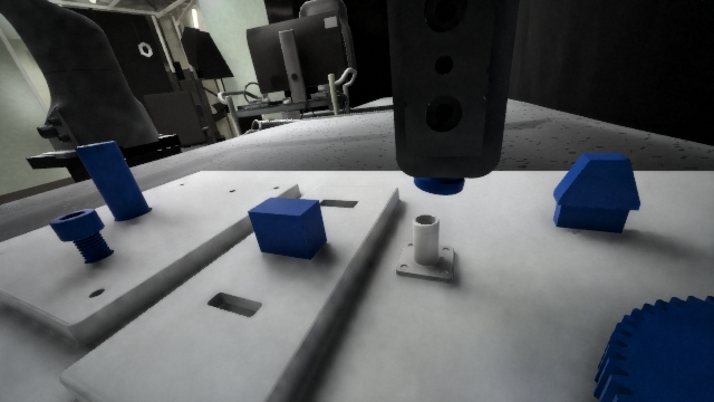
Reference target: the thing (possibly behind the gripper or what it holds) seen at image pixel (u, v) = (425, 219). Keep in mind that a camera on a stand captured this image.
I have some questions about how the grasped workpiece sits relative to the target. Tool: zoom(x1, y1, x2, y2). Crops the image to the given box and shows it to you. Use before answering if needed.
zoom(350, 150, 470, 270)
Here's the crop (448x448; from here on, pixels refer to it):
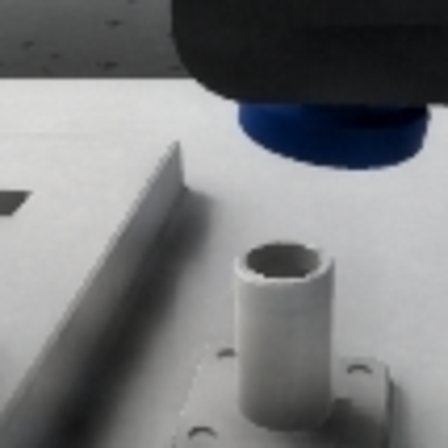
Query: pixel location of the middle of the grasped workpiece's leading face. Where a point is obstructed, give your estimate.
(327, 133)
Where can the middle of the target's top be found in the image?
(282, 260)
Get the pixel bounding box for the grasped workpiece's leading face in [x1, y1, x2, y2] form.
[236, 100, 422, 172]
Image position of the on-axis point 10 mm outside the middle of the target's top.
(281, 152)
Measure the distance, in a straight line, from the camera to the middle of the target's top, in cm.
8.2 cm
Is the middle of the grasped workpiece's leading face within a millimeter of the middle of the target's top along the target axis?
no
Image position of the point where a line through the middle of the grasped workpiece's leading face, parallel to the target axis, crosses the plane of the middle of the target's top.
(325, 274)
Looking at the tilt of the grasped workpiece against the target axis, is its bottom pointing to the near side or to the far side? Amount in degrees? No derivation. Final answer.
1° to the far side
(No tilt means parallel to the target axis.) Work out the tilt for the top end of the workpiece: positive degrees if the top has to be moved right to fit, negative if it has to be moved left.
-9°
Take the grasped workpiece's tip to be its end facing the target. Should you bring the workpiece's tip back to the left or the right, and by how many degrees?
The right, 9°
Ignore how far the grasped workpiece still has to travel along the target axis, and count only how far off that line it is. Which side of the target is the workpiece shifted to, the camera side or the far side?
The camera side, 2.2 mm.
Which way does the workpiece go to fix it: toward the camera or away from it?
Away from the camera, 2.2 mm.
